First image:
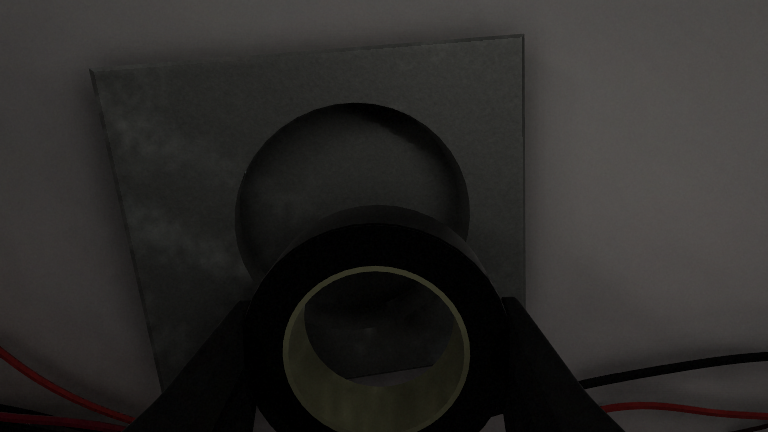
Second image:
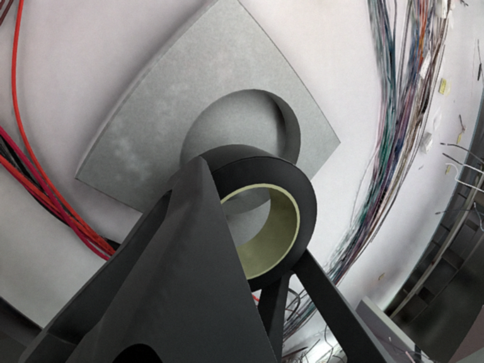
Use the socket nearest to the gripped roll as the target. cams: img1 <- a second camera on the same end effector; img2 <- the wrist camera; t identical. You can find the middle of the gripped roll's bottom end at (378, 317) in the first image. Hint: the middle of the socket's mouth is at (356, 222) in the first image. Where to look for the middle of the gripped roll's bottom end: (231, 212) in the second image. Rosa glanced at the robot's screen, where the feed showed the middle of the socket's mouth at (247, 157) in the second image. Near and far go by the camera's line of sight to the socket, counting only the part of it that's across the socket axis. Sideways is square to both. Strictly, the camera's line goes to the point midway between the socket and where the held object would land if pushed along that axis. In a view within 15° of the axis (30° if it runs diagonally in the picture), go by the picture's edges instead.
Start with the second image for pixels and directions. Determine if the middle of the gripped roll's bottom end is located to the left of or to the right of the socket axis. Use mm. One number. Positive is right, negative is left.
-21
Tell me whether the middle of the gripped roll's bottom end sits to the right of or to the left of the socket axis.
Left
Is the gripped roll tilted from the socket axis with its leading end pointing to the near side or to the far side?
Far side
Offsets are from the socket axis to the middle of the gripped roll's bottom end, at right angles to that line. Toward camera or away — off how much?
6 mm away from the camera.
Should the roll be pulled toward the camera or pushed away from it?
pulled
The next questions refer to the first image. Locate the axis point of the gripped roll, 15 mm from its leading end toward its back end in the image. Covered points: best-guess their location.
(376, 343)
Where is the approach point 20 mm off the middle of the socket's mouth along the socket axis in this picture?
(365, 248)
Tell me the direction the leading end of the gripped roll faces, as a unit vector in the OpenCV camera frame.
[0.02, -0.20, 0.98]
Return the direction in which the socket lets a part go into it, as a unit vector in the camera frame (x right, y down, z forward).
[-0.15, -0.27, 0.95]
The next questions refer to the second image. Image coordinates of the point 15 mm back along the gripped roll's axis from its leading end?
(246, 229)
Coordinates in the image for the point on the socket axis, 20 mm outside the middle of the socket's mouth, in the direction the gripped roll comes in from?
(271, 178)
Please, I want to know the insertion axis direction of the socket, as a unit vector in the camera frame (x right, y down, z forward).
[-0.45, -0.47, 0.76]
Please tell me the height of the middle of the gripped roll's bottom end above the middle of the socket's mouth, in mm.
13
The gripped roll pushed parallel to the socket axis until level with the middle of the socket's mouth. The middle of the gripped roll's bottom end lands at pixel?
(220, 196)
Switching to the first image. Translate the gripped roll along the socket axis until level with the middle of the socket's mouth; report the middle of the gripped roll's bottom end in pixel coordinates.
(372, 297)
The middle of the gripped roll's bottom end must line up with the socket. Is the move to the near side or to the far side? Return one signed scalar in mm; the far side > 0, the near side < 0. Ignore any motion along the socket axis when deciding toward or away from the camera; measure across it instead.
-21
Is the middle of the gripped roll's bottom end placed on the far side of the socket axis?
Yes
